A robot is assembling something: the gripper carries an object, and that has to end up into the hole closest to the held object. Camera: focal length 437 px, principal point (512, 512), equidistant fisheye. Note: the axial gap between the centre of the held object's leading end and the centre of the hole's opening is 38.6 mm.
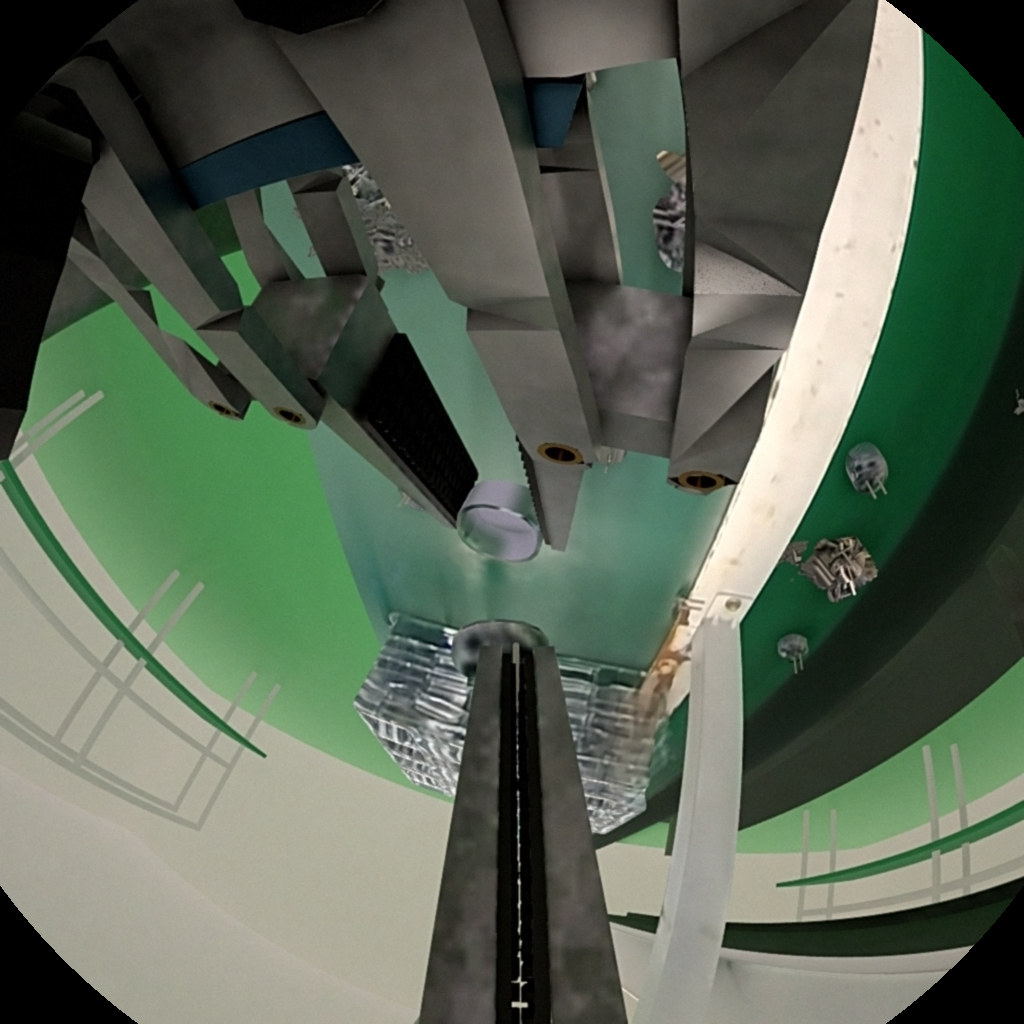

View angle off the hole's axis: 47 degrees
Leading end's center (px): (500, 651)
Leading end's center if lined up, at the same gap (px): (452, 638)
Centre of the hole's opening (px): (498, 534)
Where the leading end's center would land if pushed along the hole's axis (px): (538, 543)

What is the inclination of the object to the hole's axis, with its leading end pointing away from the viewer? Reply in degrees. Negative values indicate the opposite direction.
23

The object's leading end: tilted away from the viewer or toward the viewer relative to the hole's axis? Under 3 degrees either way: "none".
Away

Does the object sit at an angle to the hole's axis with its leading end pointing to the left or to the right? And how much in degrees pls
Left, 10 degrees
